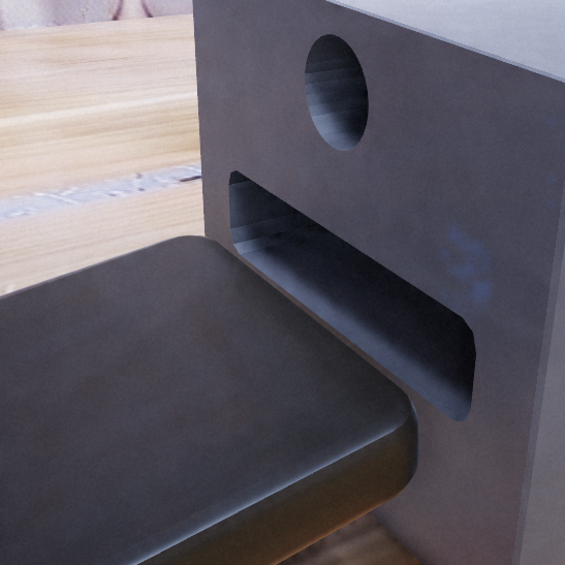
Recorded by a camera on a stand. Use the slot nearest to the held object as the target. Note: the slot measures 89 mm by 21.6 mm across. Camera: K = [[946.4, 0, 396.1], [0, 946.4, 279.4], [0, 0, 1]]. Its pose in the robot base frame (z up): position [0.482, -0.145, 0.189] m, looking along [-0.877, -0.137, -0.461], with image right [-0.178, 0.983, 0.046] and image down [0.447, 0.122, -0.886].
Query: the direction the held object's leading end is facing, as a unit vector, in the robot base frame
[-0.73, 0.67, 0.10]
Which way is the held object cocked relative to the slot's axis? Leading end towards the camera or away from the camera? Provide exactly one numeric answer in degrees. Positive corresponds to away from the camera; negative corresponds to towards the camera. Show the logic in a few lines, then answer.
Leading end at (305, 334)
50 mm back along its center line: (61, 439)
If it were straight, that would be at (55, 415)
The difference has a component of 3.1 px away from the camera
At about 1.32 px/mm, that's 3.1 / 1.32 = 2.3 mm
Its back end leans asin(2.3 / 50) = 3° that way, so its leading end points towards the camera
Answer: -3
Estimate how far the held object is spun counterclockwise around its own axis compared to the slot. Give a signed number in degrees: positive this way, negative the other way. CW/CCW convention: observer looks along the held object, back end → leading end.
-1
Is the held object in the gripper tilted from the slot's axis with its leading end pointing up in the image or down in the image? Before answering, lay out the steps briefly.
Leading end at (305, 334)
50 mm back along its center line: (61, 439)
If it were straight, that would be at (55, 415)
The difference has a component of 25.1 px down in the image
At about 5.83 px/mm, that's 25.1 / 5.83 = 4.3 mm
Its back end leans asin(4.3 / 50) = 5° that way, so its leading end points up in the image
Answer: Up
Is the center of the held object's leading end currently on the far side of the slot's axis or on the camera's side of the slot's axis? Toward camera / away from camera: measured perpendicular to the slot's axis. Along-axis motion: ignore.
Camera's side
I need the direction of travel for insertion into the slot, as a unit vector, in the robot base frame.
[-0.73, 0.68, 0.00]
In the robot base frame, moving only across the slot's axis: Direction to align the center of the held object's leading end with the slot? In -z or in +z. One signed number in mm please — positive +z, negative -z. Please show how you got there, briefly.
Move down in the image ≈ -8.9 mm, along [0.38, 0.41, -0.83]
Move away from the camera ≈ 1.0 mm, along [-0.57, -0.61, -0.56]
z: -8.9 × -0.83 + 1.0 × -0.56 = 6.8 mm
Answer: 6.8
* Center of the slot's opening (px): (332, 280)
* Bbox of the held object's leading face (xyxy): [210, 230, 425, 465]
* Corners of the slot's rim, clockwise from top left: (227, 164), (478, 328), (468, 432), (231, 247)
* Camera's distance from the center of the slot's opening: 19.6 cm
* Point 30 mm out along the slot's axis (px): (199, 319)
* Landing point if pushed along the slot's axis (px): (347, 321)
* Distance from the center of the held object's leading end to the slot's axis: 8.9 mm
